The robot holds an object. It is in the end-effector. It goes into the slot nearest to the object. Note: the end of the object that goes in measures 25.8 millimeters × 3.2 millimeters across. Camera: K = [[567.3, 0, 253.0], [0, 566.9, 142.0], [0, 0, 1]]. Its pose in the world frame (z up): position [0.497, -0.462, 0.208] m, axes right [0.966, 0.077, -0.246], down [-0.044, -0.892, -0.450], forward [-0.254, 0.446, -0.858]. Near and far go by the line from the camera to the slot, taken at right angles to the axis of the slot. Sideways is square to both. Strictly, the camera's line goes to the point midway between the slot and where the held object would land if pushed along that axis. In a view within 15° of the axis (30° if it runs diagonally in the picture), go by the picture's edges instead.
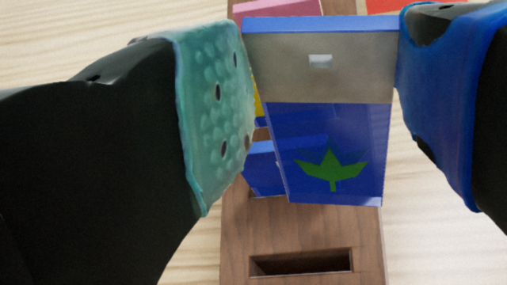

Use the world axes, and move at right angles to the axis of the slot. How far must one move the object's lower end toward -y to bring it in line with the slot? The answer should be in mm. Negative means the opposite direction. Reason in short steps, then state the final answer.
Move to the right ≈ -16.7 mm, along [0.90, 0.44, 0.00]
Move away from the viewer ≈ -10.8 mm, along [-0.44, 0.90, 0.00]
y: -16.7 × 0.44 + -10.8 × 0.9 = -17.1 mm
Final answer: +17.1
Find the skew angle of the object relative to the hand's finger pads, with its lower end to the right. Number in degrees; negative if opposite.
-1
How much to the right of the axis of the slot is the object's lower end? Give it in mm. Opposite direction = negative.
+16.7
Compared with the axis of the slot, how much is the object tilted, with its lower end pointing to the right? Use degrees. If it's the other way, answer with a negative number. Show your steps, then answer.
Lower end at [334, 199]
50 mm back along its center line: [326, 105]
If it were straight, that would be at [304, 110]
The difference has a component of 21.3 px to the right
At about 4.92 px/mm, that's 21.3 / 4.92 = 4.3 mm
Its rear end leans asin(4.3 / 50) = 5° that way, so its lower end points to the left
Final answer: -5
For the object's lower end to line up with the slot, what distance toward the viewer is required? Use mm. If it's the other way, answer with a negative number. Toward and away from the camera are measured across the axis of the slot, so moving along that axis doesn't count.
+10.8
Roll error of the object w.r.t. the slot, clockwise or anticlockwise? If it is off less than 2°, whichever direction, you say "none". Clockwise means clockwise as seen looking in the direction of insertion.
Clockwise
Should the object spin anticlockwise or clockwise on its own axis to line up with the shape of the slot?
Anticlockwise
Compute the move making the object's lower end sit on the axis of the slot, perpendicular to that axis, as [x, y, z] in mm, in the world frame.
[-10.3, -17.0, 0.0]
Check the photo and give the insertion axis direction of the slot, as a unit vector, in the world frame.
[0.00, 0.00, -1.00]
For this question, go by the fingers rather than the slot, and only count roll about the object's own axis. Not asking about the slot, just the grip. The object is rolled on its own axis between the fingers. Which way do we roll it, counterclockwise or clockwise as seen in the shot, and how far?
Counterclockwise, 7°
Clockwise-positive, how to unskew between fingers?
-7°
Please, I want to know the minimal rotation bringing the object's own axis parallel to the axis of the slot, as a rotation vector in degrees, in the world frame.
[1, -5, 0]
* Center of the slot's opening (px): [298, 263]
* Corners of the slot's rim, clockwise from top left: [248, 255], [350, 248], [352, 271], [248, 278]
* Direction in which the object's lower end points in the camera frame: [0.16, 0.47, 0.87]
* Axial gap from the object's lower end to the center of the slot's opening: 4.1 mm
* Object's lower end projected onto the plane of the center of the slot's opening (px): [336, 205]
